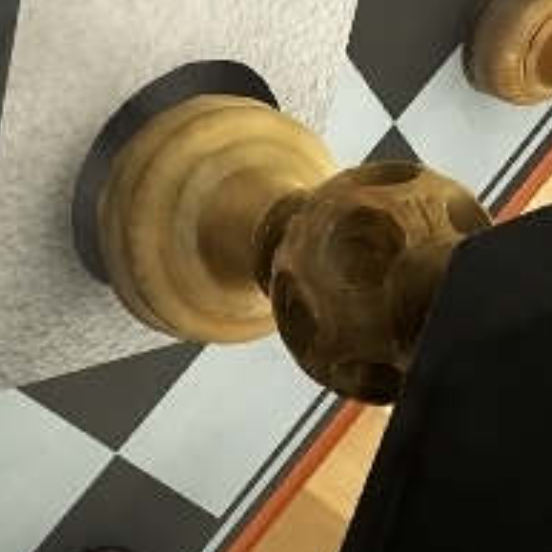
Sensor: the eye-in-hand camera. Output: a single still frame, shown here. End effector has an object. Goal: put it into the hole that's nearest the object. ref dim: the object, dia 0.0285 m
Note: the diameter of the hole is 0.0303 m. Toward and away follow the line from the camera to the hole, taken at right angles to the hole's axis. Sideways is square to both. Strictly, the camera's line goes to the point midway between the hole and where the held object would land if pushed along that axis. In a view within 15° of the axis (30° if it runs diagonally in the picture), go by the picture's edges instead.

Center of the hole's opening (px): (181, 176)
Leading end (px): (213, 216)
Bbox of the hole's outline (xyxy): [71, 60, 281, 289]
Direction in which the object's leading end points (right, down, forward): [-0.52, -0.01, 0.85]
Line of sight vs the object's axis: 23.6 deg
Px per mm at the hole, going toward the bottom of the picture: 8.5
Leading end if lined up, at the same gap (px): (217, 203)
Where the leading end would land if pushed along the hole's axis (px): (177, 189)
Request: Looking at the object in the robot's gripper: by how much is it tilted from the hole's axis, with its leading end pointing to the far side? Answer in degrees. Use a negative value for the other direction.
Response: 26.6
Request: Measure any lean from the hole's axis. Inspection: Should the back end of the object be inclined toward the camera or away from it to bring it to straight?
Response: The back end should be inclined 26.6° away from the camera.
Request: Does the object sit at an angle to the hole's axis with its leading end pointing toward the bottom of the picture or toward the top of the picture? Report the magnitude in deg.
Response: Down, 7.8 deg
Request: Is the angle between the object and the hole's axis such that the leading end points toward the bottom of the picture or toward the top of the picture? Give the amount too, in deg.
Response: Down, 7.8 deg
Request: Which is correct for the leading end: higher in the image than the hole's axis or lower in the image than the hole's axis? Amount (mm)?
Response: Lower, 1 mm
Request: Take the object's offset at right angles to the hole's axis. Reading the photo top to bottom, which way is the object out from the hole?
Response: Toward the bottom
